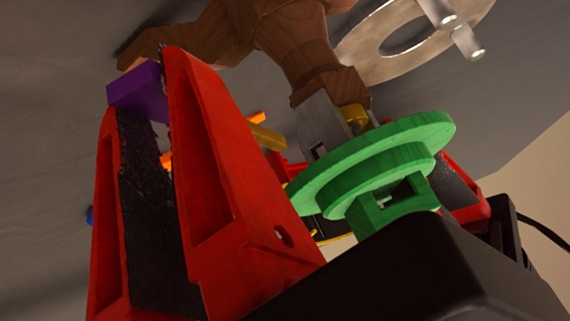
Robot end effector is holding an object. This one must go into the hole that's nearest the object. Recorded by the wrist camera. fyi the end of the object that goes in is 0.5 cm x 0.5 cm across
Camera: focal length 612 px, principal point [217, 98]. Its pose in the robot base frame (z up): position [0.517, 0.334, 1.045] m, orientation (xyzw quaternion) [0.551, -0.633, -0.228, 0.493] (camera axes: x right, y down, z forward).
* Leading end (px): [283, 144]
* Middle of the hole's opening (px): [318, 152]
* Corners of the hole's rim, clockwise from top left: [309, 149], [321, 141], [328, 155], [316, 163]
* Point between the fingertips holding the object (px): [145, 82]
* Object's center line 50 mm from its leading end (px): [189, 106]
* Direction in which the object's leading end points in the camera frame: [0.60, 0.27, 0.75]
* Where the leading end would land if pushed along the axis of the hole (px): [319, 145]

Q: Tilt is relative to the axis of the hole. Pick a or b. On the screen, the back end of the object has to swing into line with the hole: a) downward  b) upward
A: a

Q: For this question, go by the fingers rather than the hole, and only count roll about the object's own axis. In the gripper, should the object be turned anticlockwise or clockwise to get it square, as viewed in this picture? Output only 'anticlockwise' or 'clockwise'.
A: anticlockwise

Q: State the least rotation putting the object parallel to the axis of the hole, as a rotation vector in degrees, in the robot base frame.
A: [6, -5, 8]

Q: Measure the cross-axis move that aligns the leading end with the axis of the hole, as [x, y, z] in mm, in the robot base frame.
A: [-1.3, 1.1, 1.8]

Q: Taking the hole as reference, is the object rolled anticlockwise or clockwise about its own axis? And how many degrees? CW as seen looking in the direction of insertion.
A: Clockwise, 7 deg

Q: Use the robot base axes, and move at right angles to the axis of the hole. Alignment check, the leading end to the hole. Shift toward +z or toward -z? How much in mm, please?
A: +z, 1.8 mm

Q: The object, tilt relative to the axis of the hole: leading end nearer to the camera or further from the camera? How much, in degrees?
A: Further, 3 deg

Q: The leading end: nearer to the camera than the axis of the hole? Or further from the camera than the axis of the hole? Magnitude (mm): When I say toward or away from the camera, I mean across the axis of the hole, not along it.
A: Nearer, 0.5 mm

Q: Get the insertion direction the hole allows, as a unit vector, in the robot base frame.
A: [-0.63, -0.78, 0.00]
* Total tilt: 11 deg
